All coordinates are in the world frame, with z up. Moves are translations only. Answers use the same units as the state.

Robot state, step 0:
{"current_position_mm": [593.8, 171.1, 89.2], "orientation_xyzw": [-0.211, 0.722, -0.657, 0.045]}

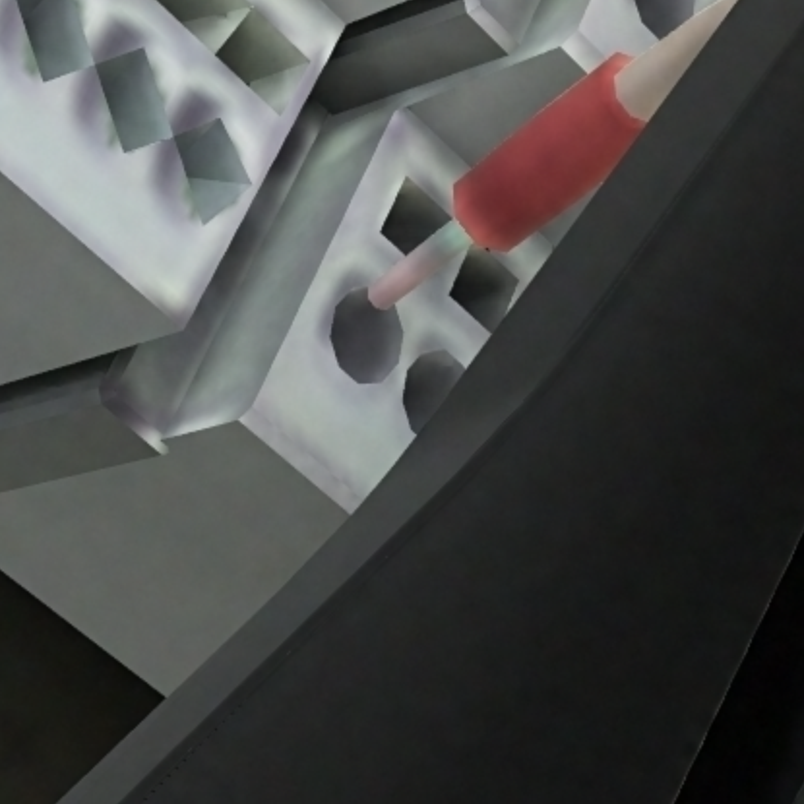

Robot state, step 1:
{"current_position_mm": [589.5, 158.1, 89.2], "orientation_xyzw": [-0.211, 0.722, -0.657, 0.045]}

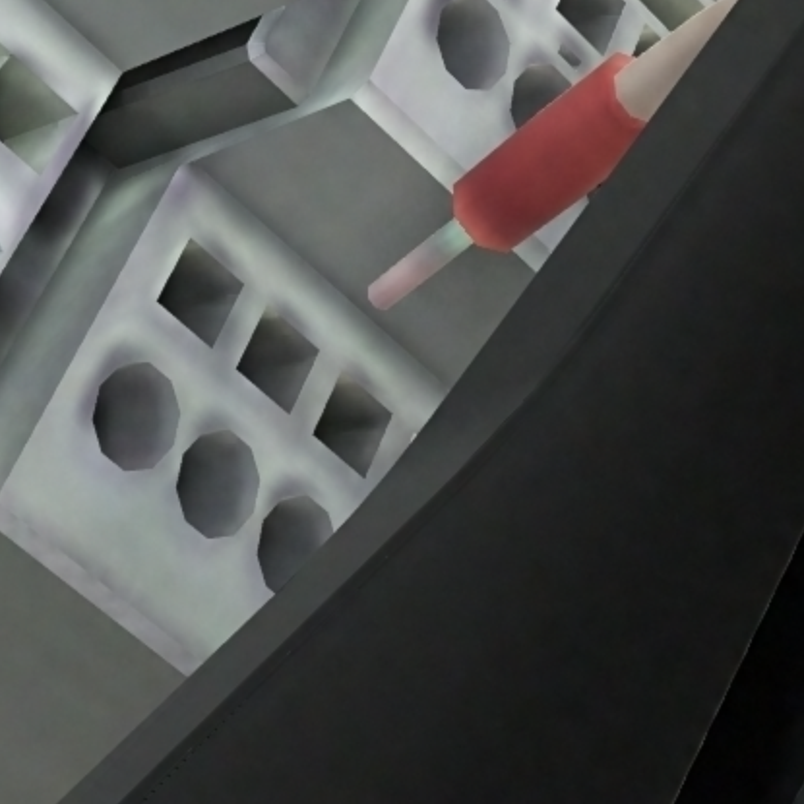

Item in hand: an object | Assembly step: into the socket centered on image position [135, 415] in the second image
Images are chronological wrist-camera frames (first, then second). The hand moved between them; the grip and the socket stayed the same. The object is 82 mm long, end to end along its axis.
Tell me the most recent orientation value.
[-0.211, 0.722, -0.657, 0.045]
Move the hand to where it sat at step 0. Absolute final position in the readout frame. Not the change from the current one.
[593.8, 171.1, 89.2]
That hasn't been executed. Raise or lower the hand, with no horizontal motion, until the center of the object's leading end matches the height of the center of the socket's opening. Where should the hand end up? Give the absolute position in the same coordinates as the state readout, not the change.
[589.5, 158.1, 79.3]
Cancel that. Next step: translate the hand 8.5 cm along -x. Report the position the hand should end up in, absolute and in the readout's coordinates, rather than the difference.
[504.5, 158.1, 89.2]
